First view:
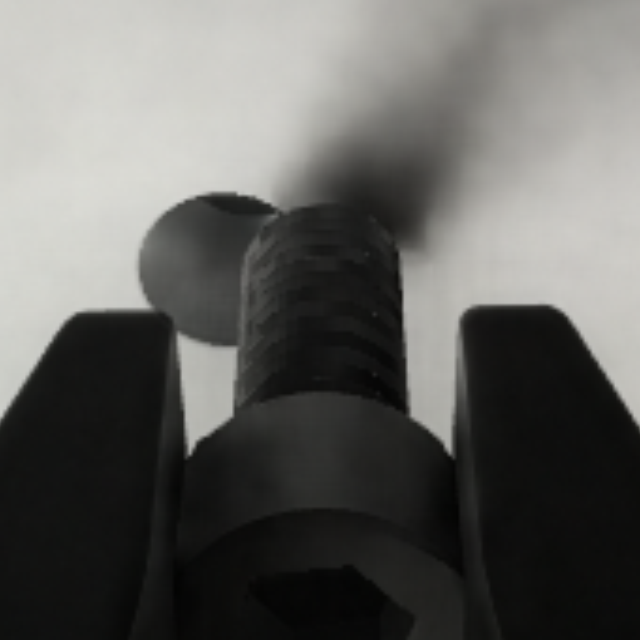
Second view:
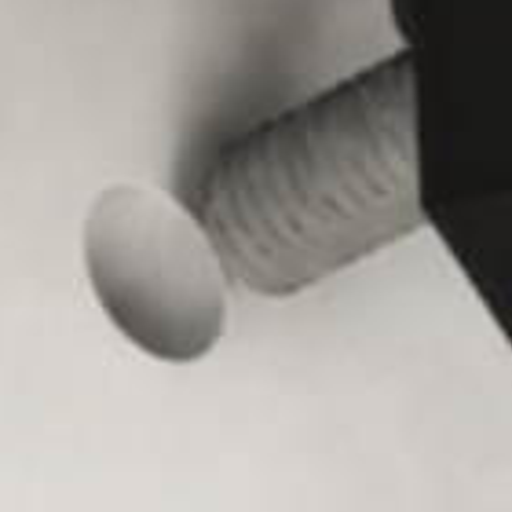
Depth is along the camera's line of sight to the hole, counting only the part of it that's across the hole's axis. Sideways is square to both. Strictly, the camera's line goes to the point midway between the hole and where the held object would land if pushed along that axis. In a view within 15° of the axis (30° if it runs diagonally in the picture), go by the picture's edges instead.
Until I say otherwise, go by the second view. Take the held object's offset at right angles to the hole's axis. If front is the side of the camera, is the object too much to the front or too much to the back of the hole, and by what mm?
Too much to the back, 5.4 mm.
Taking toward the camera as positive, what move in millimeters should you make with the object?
5.4 mm
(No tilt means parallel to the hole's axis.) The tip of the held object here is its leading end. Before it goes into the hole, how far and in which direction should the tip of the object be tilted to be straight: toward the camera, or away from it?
3° away from the camera
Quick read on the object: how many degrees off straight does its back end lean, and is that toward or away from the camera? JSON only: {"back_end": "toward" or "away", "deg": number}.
{"back_end": "away", "deg": 3}
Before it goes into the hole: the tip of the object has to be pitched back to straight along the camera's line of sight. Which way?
Away from the lens
